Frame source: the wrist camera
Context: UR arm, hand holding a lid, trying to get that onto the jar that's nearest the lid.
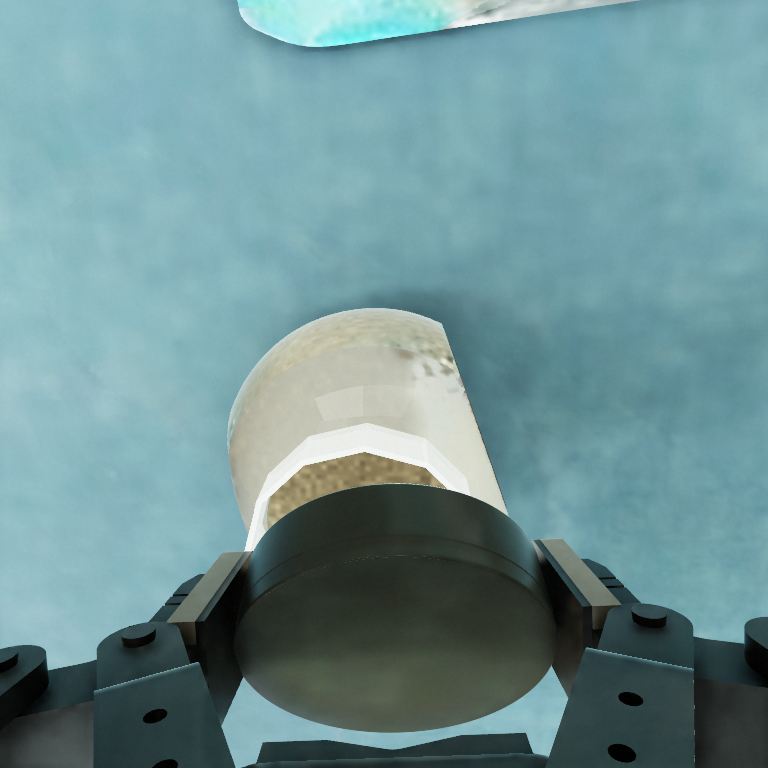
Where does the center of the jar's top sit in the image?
(364,556)

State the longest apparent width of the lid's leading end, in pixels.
292 px

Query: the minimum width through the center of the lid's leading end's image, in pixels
180 px

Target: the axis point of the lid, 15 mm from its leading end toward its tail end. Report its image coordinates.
(395,649)

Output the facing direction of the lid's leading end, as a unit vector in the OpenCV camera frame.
[-0.01, -0.58, 0.82]

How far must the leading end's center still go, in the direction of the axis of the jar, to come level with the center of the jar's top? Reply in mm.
11 mm

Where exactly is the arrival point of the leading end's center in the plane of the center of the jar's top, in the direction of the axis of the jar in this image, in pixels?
(393,557)

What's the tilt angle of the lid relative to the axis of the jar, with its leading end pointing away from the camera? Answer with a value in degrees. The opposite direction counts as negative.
-16.6

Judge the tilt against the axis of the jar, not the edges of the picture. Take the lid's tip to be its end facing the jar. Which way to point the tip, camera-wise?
Away from the camera.

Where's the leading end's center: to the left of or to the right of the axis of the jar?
right

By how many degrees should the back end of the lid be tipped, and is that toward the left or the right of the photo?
2.2°, toward the left.

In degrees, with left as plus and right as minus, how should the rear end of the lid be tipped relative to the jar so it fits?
+2.2°
